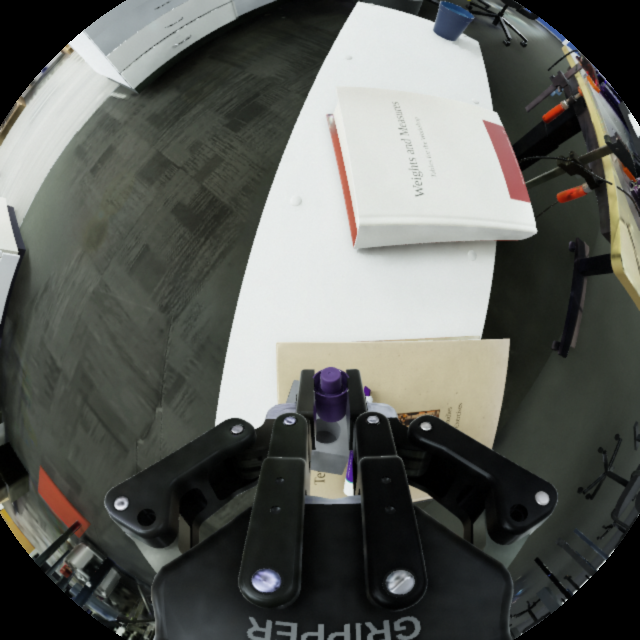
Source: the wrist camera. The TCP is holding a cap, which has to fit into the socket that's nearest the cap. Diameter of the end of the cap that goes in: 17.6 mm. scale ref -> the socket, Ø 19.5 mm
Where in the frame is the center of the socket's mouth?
[325, 430]
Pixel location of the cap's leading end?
[331, 410]
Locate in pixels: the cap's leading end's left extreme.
[316, 408]
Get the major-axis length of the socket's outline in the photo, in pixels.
31 px
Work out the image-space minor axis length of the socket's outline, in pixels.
26 px
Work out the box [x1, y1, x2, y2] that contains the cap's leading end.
[316, 398, 346, 422]
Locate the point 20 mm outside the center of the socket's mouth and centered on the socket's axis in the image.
[328, 412]
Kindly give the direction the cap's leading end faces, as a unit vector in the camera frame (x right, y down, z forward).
[0.04, 0.81, 0.58]
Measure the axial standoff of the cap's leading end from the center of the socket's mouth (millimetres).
30.8 mm
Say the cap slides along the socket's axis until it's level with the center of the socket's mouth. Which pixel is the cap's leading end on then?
[326, 437]
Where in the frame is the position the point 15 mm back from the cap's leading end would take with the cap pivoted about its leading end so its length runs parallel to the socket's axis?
[334, 392]
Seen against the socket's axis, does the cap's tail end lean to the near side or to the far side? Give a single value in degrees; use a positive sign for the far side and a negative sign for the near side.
-1
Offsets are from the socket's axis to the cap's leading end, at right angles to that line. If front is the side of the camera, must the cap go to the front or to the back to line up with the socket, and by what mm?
To the back, 5.4 mm.
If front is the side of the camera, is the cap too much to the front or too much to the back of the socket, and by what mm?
Too much to the front, 5.4 mm.
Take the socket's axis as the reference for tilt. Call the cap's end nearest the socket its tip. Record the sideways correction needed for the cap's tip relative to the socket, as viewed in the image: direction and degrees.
Left, 6°
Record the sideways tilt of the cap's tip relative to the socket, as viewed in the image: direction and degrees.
Right, 6°
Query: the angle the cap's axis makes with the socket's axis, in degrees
6 degrees
